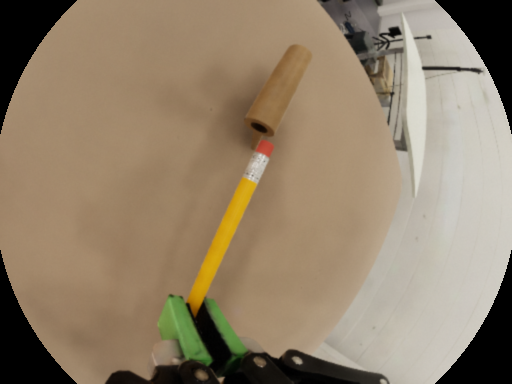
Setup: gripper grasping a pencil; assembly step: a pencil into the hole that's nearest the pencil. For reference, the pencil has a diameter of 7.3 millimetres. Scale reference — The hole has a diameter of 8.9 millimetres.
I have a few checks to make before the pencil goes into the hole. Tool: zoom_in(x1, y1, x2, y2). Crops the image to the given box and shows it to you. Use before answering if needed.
zoom_in(210, 110, 320, 220)
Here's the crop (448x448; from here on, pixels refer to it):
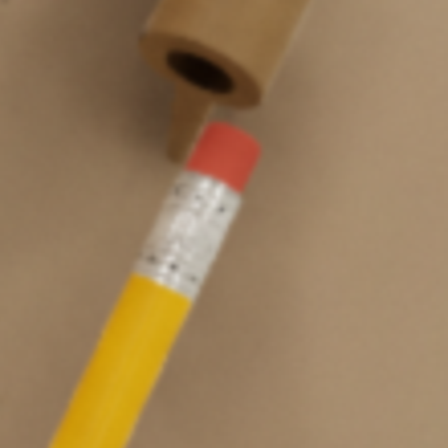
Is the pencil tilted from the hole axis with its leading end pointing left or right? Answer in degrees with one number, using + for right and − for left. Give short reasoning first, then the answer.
Leading end at [234, 135]
30 mm back along its center line: [113, 389]
If it were straight, that would be at [112, 389]
The difference has a component of 1.3 px right
At about 9.65 px/mm, that's 1.3 / 9.65 = 0.1 mm
Its tail end leans asin(0.1 / 30) = 0° that way
Final answer: 0
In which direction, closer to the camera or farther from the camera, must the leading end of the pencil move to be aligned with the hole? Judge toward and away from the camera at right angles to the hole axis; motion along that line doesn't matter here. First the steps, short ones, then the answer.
Leading end at [234, 135], hole at [199, 72]
Gap along the axis ≈ 6.3 mm
Pushed straight in, it lands at [258, 88]
Its miss has a component of 12.0 px closer to the camera
Scale that way ≈ 3.28 px/mm
Offset = 12.0 / 3.28 = 3.7 mm
Final answer: Farther
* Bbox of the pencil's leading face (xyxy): [207, 119, 262, 151]
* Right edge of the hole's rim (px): [234, 89]
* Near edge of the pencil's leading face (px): [240, 127]
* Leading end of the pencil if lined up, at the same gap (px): [176, 118]
